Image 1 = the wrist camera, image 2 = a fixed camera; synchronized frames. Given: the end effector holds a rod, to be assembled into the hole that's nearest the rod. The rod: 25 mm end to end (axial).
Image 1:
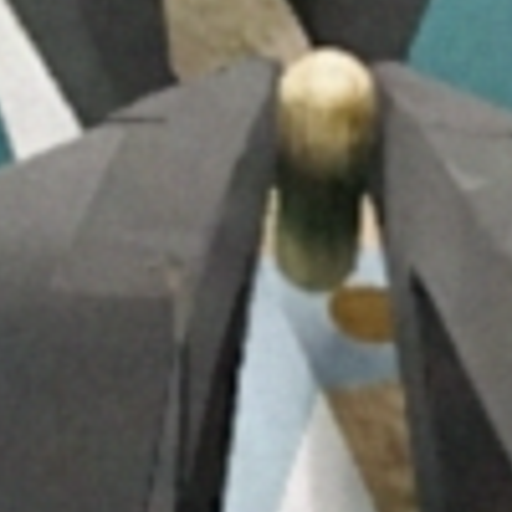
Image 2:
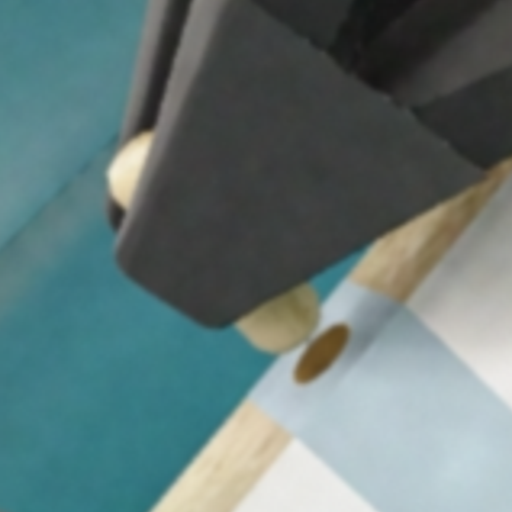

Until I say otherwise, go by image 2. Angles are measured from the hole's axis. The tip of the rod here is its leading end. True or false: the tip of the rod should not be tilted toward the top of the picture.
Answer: False

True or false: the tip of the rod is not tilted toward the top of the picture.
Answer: True

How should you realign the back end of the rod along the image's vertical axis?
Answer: Tilt it down

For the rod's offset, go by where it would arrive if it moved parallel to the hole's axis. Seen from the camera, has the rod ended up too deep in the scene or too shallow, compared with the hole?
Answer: Too shallow

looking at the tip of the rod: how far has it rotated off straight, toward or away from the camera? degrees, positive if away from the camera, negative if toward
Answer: +11°
